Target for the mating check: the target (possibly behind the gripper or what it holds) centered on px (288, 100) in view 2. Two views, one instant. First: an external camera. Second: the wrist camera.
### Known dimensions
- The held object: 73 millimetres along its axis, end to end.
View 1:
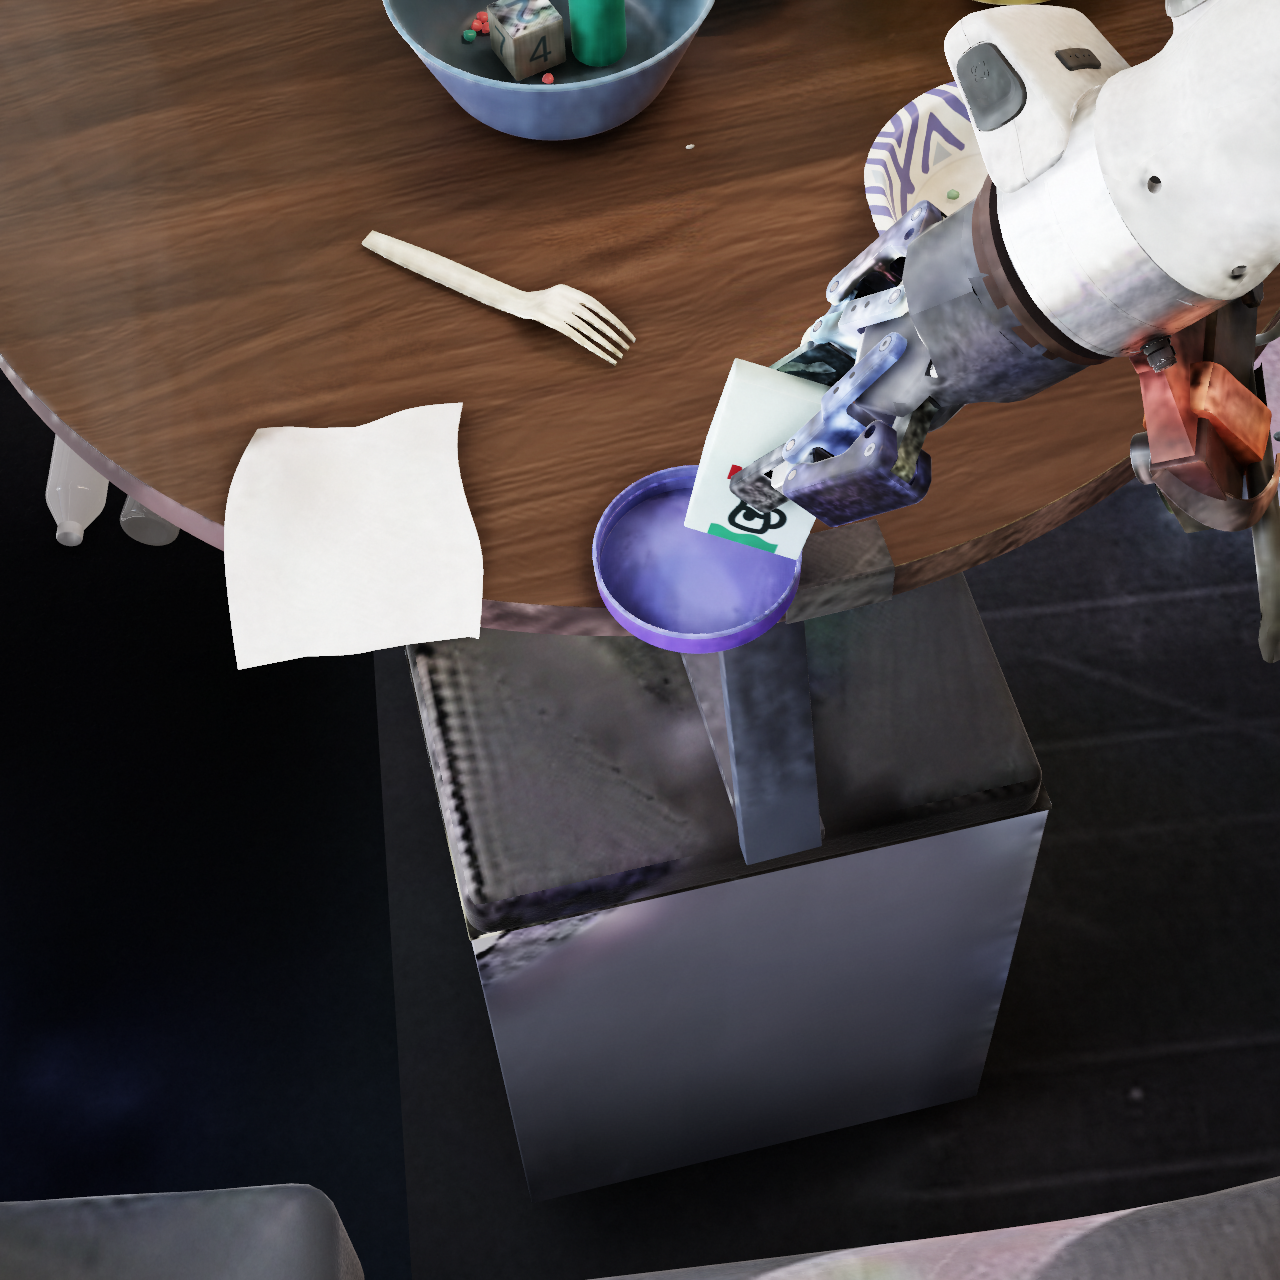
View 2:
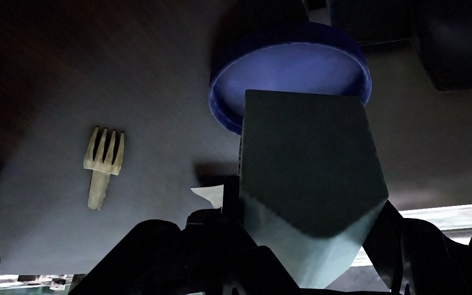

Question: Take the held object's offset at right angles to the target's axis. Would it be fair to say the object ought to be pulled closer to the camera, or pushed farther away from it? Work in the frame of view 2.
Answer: pushed
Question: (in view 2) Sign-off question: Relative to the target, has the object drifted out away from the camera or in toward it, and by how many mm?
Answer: In toward the camera, 23.7 mm
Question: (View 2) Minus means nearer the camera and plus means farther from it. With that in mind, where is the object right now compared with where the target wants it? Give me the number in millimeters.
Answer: -23.7 mm
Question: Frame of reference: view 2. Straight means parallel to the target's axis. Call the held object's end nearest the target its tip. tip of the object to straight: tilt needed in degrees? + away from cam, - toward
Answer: -12.8°
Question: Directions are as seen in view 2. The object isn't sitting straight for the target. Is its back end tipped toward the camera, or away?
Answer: Toward
